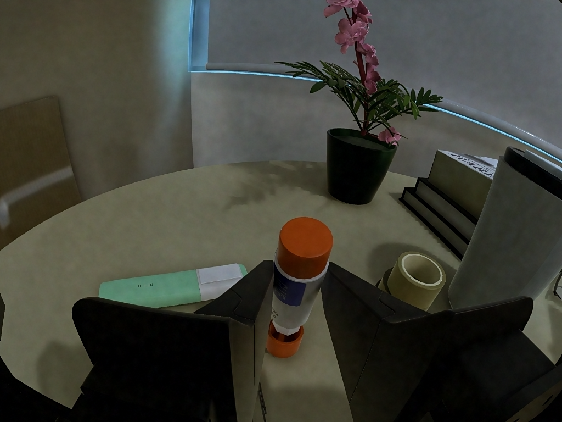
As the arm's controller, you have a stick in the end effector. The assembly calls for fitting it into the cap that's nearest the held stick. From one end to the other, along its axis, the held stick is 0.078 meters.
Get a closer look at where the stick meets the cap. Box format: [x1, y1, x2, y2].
[210, 240, 360, 390]
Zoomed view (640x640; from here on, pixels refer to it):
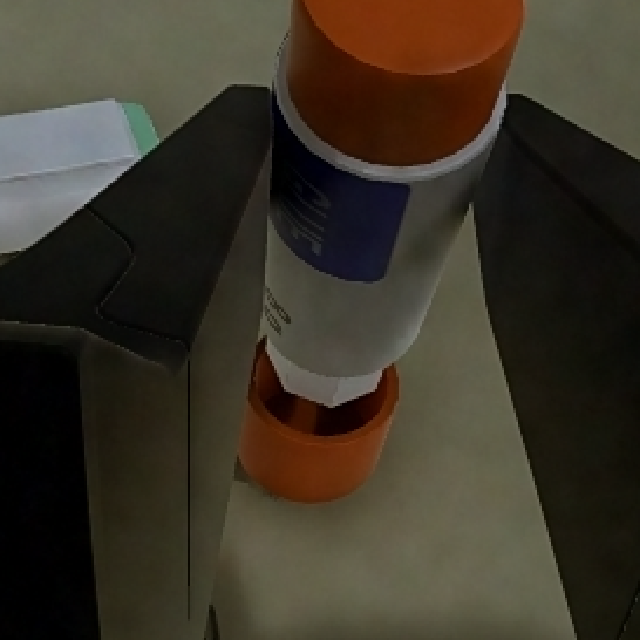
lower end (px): (329, 349)
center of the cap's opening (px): (321, 379)
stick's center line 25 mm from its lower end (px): (347, 272)
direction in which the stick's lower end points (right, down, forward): [-0.06, 0.71, 0.70]
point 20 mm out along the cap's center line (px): (339, 294)
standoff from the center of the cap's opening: 5 mm
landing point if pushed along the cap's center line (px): (324, 368)
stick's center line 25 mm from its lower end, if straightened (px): (353, 232)

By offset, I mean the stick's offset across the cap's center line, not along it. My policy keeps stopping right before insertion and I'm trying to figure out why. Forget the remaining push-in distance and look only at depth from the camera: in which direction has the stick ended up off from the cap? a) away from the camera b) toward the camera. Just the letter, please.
a

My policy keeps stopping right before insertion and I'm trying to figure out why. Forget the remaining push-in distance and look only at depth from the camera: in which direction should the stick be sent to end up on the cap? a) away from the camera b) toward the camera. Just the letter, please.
b

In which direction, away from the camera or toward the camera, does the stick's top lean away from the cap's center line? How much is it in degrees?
toward, 13°
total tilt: 13°
